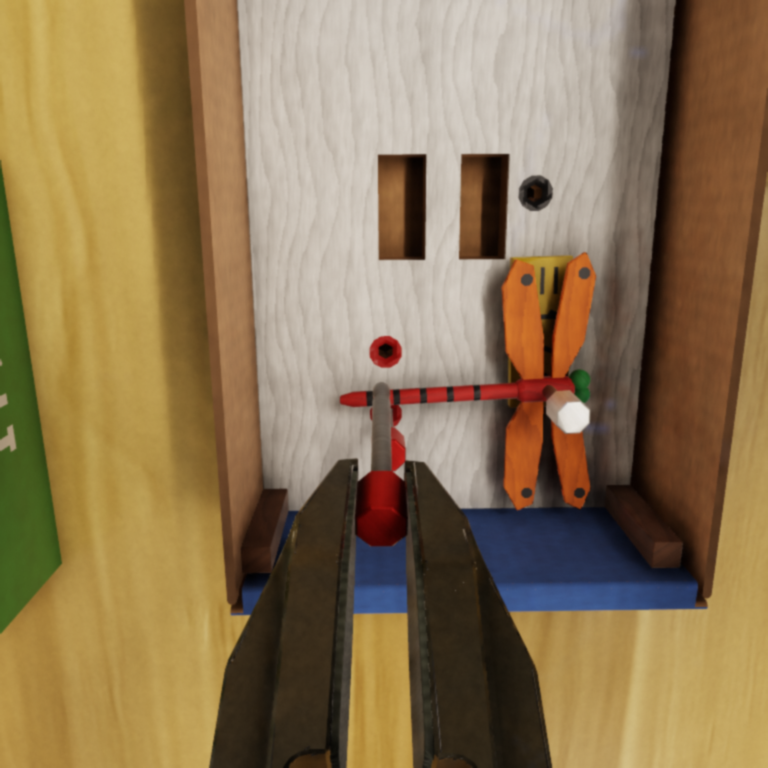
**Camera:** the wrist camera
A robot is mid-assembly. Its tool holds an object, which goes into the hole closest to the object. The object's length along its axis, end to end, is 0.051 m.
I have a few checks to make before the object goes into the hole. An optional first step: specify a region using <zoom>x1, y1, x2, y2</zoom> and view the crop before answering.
<zoom>300, 260, 510, 470</zoom>
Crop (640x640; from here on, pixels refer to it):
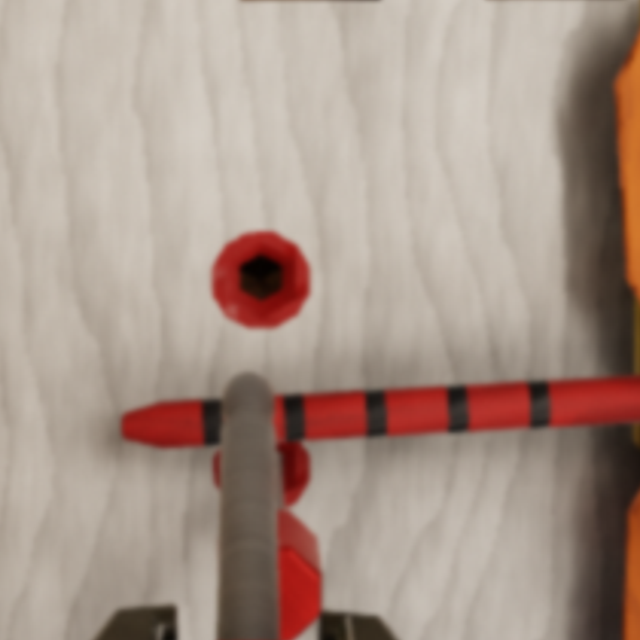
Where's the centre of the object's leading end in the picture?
[248, 379]
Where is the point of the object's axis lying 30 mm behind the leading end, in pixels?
[248, 602]
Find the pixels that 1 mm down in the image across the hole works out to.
9.7
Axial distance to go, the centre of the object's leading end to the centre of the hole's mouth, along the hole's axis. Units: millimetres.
Hard to tell when looking along the axis: probably 43 to 65 mm. A side view would settle it.
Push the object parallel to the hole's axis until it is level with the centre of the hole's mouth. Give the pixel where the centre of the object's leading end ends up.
[242, 251]
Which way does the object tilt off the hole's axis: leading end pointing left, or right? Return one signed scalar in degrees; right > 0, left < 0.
+1
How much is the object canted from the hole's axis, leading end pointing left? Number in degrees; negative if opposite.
-1
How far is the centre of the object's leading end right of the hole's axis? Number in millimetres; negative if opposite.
-1.9
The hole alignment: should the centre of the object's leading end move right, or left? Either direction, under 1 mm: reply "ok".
right
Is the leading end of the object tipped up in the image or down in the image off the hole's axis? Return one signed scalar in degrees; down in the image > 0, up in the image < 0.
-14
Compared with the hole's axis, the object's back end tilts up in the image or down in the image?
down
